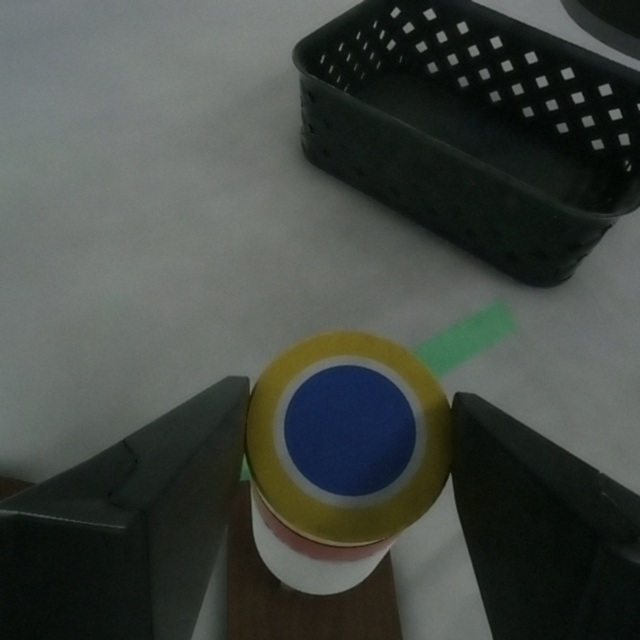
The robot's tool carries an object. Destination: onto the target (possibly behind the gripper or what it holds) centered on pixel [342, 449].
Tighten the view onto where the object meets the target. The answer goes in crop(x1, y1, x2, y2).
crop(230, 320, 550, 640)
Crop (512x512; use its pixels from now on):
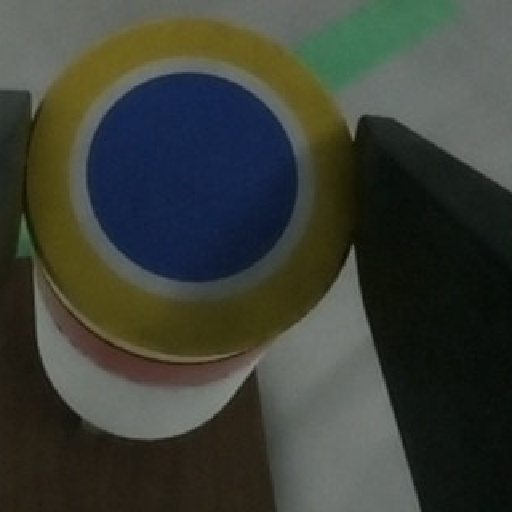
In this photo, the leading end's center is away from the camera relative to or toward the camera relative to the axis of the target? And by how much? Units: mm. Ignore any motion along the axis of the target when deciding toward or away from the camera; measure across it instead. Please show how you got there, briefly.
Leading end at (182, 195), target at (180, 207)
Gap along the axis ≈ 5.0 mm
Pushed straight on, it lands at (178, 210)
Its miss has a component of 3.5 px toward the camera
Scale that way ≈ 6.94 px/mm
Offset = 3.5 / 6.94 = 0.5 mm
Answer: Toward, 0.5 mm
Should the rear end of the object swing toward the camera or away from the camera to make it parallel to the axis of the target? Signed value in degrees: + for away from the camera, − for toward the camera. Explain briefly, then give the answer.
If it were straight, the object would be seen about 24° from end-on
It's seen about 13° from end-on
Its rear end leans 24 - 13 = 11° toward the camera, so its leading end points away from the camera
Answer: 11
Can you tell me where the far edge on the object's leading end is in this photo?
(224, 59)
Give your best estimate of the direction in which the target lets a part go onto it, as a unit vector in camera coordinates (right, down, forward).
[-0.08, 0.57, 0.82]
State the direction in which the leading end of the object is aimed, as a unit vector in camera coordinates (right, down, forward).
[-0.05, 0.42, 0.91]
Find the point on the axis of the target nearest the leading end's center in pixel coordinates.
(184, 192)
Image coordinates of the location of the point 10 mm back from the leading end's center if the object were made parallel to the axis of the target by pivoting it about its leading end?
(192, 163)
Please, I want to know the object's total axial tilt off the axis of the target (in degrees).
11 degrees
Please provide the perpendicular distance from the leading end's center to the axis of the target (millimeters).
0.5 mm
